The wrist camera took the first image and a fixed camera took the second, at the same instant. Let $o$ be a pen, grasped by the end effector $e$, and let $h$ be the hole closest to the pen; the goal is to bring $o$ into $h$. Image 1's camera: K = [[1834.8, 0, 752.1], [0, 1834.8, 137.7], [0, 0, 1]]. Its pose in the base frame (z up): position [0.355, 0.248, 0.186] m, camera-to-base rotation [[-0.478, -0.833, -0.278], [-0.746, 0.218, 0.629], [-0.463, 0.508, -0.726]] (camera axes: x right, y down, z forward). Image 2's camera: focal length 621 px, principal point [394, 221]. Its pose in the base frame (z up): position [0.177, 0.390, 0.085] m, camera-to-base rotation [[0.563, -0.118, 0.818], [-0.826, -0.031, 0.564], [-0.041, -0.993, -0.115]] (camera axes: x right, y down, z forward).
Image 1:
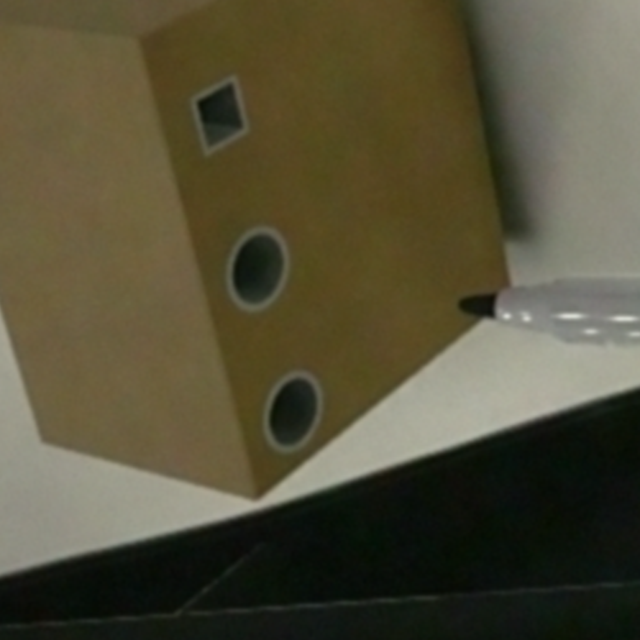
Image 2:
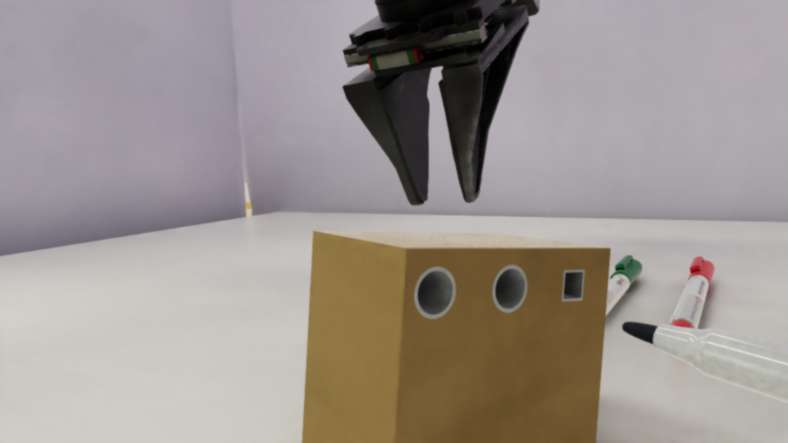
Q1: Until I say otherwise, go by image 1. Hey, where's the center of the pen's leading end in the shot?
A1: [458, 305]

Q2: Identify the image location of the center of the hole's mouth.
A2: [258, 268]

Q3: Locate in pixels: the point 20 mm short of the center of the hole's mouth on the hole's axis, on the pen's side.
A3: [378, 291]

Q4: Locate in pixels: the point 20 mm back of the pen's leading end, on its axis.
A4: [597, 309]

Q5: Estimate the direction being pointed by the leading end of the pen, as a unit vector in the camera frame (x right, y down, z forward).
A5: [-0.88, 0.02, 0.47]

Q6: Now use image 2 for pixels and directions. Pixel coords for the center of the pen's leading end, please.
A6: [622, 325]

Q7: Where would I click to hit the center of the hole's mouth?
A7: [510, 288]

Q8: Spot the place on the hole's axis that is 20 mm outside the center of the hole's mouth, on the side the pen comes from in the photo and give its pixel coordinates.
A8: [580, 304]

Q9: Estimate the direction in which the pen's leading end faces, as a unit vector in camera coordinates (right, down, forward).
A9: [-0.64, -0.14, 0.76]

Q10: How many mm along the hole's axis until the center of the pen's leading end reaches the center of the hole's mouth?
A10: 30.8 mm

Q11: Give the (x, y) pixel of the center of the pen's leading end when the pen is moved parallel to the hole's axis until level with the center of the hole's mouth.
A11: [506, 297]

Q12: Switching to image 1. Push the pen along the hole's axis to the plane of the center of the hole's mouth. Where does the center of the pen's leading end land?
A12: [270, 269]

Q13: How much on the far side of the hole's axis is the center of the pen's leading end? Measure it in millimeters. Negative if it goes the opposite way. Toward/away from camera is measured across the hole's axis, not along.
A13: 2.1

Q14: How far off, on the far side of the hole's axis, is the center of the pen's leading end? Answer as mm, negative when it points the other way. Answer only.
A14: 2.1

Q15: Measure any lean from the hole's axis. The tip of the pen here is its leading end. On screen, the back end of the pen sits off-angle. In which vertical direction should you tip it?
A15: Down

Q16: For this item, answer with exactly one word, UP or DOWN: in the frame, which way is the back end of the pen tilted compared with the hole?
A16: UP

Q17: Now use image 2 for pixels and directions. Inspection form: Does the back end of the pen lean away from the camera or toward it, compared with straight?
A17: The back end leans 7° away from the camera.

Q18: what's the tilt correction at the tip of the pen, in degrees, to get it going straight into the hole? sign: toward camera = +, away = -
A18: -7°
